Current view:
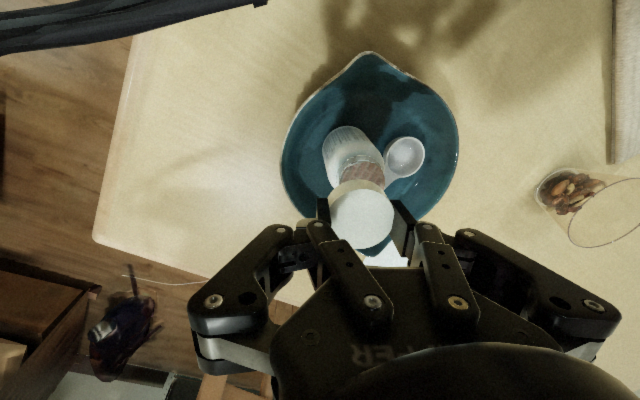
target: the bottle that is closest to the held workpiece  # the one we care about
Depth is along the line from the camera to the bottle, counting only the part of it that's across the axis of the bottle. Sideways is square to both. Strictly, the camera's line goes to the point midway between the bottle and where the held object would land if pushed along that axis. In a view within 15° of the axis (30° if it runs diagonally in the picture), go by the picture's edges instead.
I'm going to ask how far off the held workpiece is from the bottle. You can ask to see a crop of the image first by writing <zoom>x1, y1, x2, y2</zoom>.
<zoom>270, 130, 410, 270</zoom>
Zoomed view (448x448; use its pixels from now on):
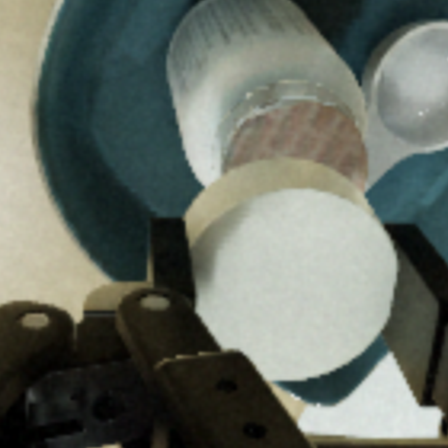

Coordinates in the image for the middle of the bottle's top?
(297, 172)

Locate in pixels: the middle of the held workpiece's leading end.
(276, 253)

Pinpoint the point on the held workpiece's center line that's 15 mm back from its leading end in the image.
(287, 286)

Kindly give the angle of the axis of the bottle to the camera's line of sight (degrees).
29.3°

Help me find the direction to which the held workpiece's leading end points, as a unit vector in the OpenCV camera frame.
[-0.02, -0.41, 0.91]

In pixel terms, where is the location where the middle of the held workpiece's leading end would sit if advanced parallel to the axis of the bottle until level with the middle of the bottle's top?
(253, 190)

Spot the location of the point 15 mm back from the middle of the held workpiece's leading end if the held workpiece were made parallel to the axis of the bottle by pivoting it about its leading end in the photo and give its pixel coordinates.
(291, 292)

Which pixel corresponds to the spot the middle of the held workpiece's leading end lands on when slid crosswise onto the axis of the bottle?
(327, 232)
